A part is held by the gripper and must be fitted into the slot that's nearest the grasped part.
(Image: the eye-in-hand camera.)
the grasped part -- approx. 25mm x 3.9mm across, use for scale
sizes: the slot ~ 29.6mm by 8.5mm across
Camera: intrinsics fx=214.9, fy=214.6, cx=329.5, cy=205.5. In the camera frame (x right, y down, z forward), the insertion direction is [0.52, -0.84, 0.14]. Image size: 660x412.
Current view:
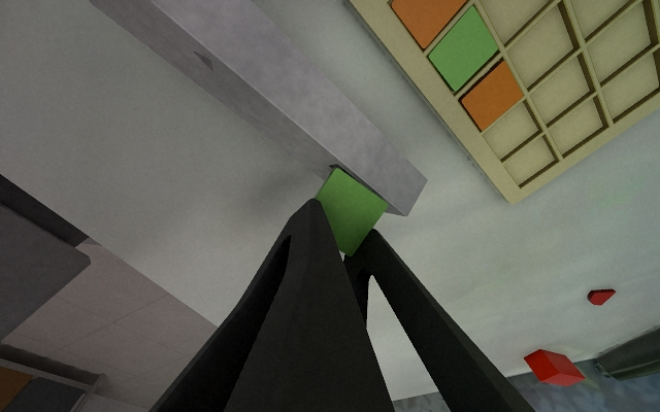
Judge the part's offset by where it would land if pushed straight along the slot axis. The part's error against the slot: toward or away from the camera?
Toward
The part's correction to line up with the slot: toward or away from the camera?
Away
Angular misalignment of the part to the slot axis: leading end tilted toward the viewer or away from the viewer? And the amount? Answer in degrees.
13° toward
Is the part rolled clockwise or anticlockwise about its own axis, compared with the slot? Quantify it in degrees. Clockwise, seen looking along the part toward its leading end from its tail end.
7° anticlockwise
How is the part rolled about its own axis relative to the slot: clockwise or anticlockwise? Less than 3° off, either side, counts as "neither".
anticlockwise
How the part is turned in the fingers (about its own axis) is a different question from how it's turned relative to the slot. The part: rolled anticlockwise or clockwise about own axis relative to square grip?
anticlockwise
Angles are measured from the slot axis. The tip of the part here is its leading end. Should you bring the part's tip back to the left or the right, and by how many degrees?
The left, 3°
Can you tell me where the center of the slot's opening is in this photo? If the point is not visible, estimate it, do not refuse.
[359, 186]
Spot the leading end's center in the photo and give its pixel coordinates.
[362, 185]
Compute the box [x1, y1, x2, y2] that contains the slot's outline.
[327, 163, 388, 206]
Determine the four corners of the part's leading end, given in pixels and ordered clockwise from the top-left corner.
[334, 165], [336, 166], [389, 204], [385, 202]
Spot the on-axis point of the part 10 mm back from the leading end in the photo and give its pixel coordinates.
[347, 208]
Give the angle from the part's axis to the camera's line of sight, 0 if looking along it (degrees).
85
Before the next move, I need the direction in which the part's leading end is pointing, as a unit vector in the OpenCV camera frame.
[0.56, -0.82, -0.08]
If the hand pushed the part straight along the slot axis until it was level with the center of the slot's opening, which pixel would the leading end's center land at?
[365, 181]
